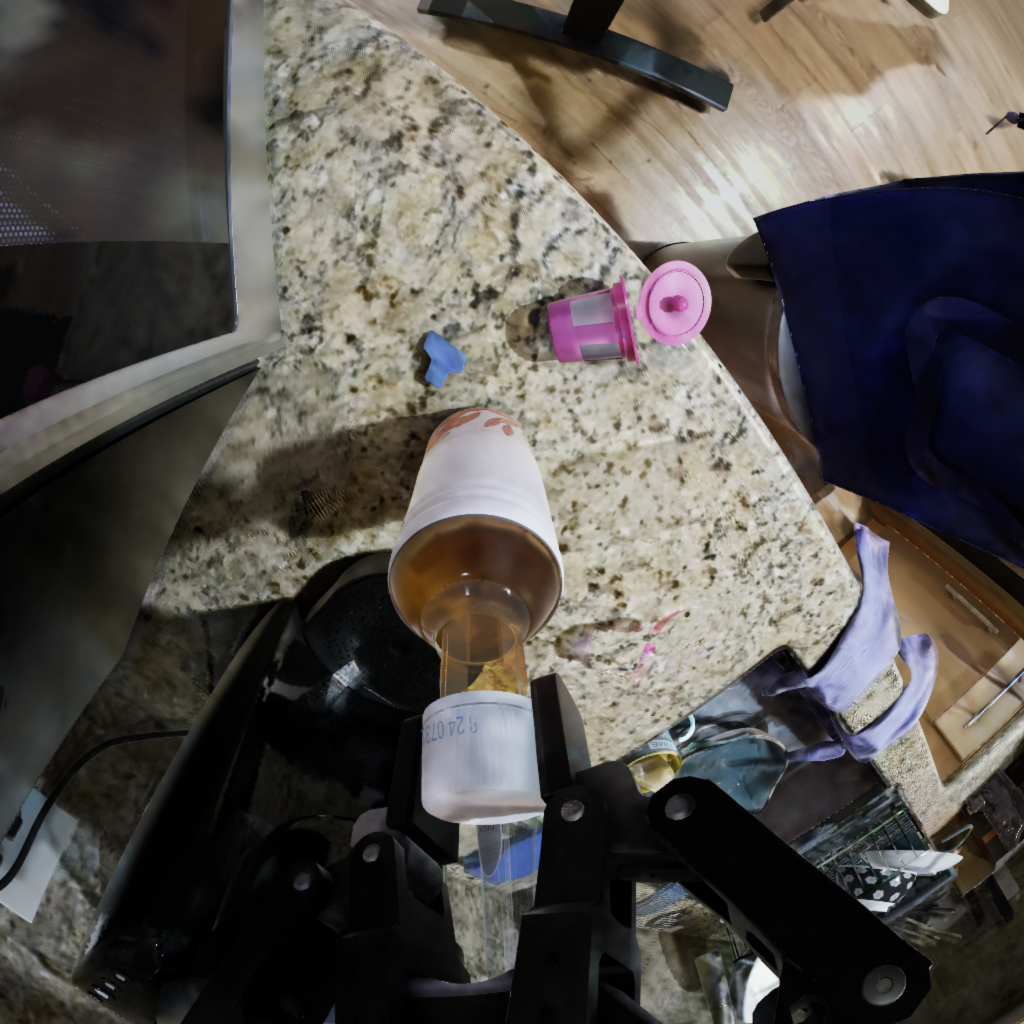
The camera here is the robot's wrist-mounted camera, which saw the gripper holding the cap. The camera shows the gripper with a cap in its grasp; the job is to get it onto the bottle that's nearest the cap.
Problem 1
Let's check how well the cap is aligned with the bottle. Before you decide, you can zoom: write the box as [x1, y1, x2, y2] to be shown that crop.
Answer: [340, 530, 620, 810]
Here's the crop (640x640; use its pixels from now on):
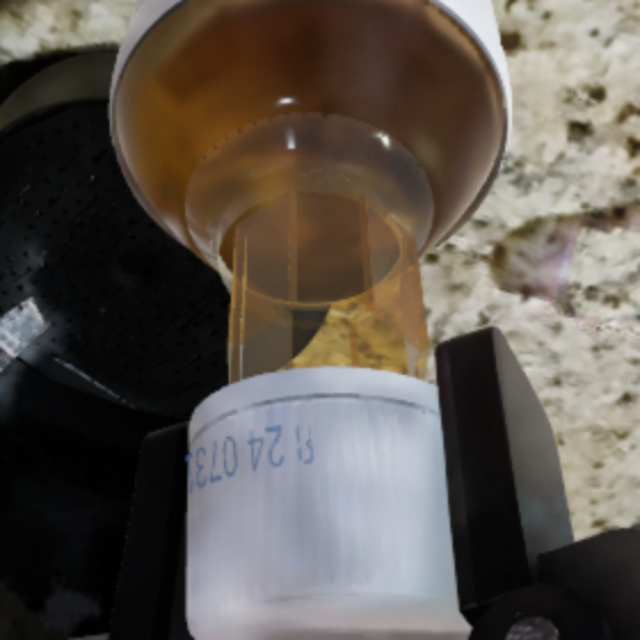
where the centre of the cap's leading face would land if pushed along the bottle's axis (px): (326, 346)
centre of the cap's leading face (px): (328, 431)
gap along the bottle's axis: 13.7 mm
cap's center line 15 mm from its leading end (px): (334, 556)
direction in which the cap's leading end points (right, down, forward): [-0.07, -0.65, 0.75]
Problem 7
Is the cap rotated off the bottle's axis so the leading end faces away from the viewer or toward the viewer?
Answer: toward
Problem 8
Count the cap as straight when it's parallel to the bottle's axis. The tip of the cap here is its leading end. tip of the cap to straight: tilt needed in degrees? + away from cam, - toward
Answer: +15°
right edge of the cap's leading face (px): (467, 425)
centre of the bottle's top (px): (327, 374)
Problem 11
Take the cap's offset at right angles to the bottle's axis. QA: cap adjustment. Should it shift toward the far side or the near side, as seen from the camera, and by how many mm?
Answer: Far side, 4.9 mm
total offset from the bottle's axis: 4.9 mm
